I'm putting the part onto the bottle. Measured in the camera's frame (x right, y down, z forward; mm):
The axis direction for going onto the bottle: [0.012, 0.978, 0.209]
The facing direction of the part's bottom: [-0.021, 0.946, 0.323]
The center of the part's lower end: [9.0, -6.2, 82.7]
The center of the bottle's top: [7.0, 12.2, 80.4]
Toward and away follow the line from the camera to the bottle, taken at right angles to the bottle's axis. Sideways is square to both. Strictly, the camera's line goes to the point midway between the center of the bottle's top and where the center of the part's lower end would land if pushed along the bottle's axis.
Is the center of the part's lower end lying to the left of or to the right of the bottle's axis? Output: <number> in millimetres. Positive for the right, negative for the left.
2
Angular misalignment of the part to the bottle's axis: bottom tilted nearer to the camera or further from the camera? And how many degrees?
further, 7 deg
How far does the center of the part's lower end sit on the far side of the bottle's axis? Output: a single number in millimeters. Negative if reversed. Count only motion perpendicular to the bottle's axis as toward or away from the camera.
6
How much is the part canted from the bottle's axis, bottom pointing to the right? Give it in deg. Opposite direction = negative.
-3
